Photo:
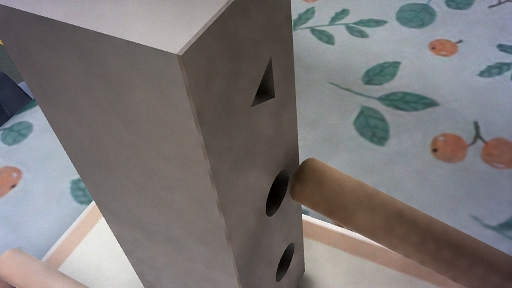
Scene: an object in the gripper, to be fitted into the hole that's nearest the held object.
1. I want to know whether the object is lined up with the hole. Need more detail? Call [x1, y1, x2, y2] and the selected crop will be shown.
[210, 38, 460, 288]
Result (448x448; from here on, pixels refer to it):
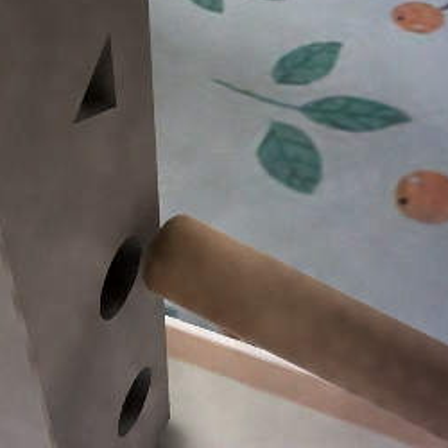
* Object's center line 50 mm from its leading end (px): [386, 362]
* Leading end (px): [149, 243]
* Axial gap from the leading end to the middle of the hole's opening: 3 mm
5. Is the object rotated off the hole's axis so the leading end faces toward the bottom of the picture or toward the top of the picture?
Up
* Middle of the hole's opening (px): [121, 277]
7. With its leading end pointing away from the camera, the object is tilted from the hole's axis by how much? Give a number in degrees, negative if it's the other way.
-18
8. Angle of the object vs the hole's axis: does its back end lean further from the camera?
Yes
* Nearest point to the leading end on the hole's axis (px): [133, 282]
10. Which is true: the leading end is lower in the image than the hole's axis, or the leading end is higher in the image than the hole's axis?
Higher
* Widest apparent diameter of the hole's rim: 91 px
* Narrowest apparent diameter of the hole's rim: 29 px
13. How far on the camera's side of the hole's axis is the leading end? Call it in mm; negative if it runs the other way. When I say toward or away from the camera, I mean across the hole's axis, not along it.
-1
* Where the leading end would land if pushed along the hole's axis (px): [137, 239]
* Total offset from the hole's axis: 8 mm
